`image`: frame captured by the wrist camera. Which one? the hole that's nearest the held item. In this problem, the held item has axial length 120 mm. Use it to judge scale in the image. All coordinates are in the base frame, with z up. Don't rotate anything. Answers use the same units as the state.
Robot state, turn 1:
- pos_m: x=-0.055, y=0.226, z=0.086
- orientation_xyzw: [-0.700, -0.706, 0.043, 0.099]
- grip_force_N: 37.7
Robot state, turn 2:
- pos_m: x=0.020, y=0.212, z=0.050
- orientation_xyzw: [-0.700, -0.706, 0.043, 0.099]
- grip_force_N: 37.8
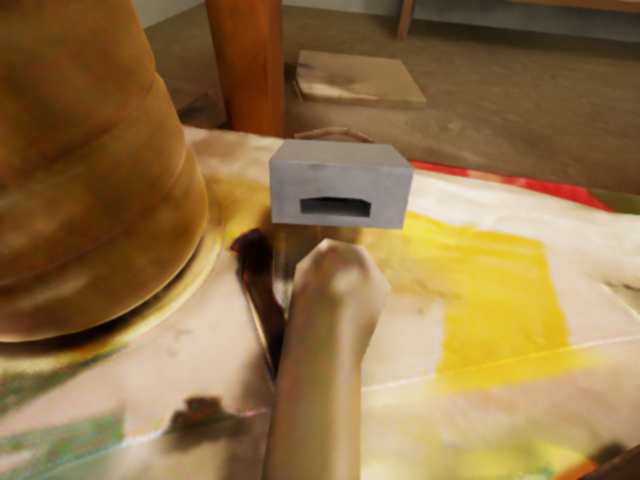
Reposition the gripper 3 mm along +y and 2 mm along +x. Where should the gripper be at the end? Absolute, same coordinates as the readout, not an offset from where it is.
x=0.022, y=0.215, z=0.050
